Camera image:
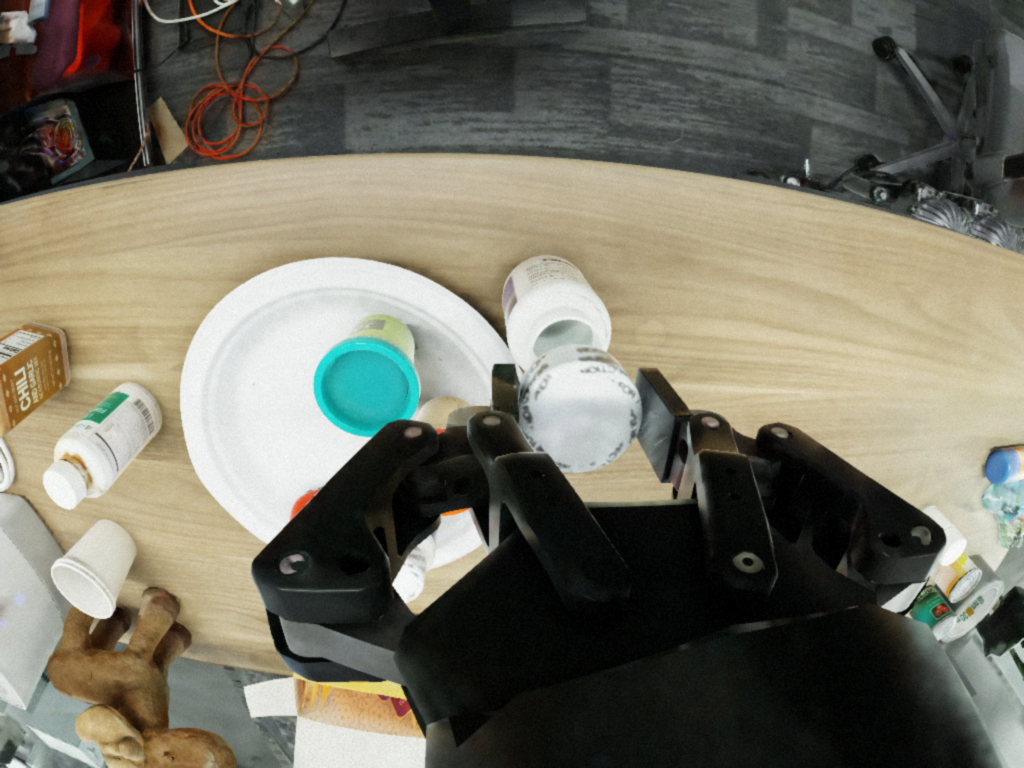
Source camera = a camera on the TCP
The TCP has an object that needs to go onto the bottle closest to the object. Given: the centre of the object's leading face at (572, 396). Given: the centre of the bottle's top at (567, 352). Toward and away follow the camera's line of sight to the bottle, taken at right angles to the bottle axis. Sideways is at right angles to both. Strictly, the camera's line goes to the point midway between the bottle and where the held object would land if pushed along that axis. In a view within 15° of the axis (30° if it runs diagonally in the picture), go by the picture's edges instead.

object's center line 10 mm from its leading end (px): (577, 409)
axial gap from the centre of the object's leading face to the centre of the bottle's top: 37.8 mm
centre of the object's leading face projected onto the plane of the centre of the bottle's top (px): (557, 352)
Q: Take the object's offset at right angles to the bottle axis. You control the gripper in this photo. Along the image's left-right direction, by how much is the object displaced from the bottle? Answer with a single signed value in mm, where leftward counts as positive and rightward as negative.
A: +3.6 mm
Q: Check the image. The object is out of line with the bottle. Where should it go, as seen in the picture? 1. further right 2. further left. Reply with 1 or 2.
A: 1
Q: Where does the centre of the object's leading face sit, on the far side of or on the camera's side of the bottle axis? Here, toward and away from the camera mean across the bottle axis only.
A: camera's side
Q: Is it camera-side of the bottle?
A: Yes.
